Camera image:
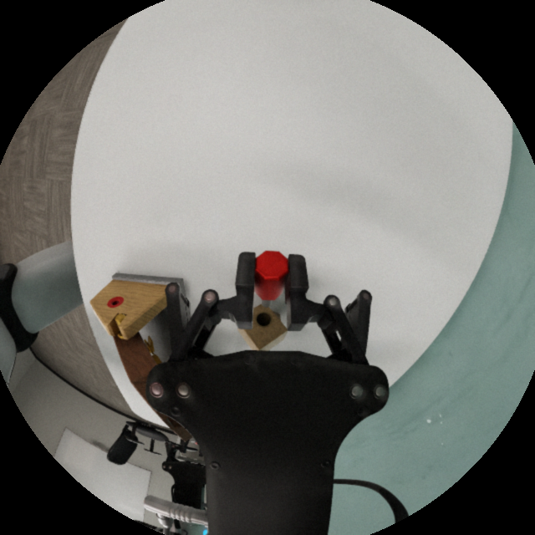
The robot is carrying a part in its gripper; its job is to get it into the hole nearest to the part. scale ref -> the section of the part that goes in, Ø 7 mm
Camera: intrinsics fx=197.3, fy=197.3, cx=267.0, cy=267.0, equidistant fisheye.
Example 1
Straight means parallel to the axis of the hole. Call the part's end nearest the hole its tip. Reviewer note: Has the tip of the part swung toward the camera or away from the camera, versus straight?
The tip has swung 9.4° away from the camera.

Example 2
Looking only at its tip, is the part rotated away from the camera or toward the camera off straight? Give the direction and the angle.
Away from the camera, 9.4°

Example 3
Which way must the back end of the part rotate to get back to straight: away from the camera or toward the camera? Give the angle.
Away from the camera, 9.4°
